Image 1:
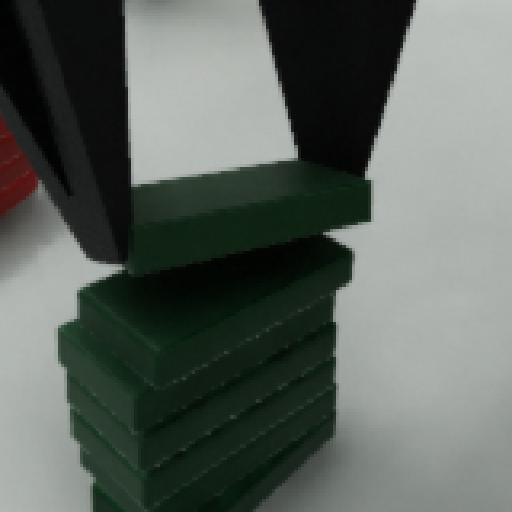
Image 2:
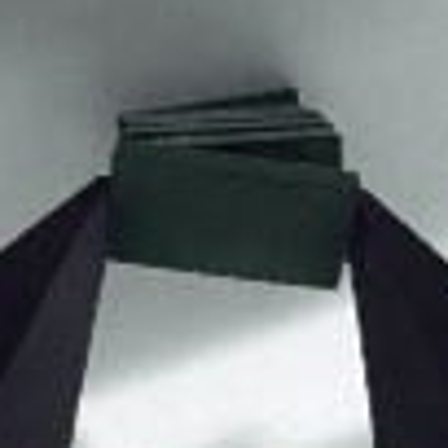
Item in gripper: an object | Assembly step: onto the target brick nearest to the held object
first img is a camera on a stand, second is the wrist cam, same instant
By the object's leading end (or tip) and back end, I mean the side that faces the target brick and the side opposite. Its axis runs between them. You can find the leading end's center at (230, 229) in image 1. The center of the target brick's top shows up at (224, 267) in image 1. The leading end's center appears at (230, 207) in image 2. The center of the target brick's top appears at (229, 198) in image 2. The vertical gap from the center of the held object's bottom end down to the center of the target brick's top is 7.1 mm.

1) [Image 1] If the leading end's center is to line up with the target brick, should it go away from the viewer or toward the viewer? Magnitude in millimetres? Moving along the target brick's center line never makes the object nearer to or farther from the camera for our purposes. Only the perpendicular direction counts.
0.1 mm away

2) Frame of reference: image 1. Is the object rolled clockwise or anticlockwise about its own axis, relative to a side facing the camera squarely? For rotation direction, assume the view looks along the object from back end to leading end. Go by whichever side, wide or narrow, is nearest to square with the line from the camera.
anticlockwise

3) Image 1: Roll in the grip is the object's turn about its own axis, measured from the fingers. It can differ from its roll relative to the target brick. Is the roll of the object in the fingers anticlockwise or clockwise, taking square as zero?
clockwise

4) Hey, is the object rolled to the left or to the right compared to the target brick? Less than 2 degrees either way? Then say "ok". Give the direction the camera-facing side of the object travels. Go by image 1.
left

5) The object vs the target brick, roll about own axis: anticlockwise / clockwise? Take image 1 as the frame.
clockwise

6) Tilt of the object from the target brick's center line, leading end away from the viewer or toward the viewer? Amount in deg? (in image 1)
13 degrees toward

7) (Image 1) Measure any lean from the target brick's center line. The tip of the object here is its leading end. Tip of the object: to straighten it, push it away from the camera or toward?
Away

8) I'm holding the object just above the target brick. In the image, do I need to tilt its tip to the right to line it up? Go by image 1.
No

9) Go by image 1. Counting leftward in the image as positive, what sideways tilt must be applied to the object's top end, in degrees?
-3°
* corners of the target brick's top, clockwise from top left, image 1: (72, 287), (272, 202), (359, 249), (158, 356)
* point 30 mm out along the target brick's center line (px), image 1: (231, 96)
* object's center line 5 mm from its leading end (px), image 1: (229, 199)
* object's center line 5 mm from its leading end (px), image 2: (229, 221)
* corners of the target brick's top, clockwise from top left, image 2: (109, 148), (340, 133), (342, 242), (120, 260)
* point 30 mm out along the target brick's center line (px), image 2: (245, 255)
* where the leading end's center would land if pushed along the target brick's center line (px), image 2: (226, 195)
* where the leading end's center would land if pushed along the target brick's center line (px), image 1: (228, 267)
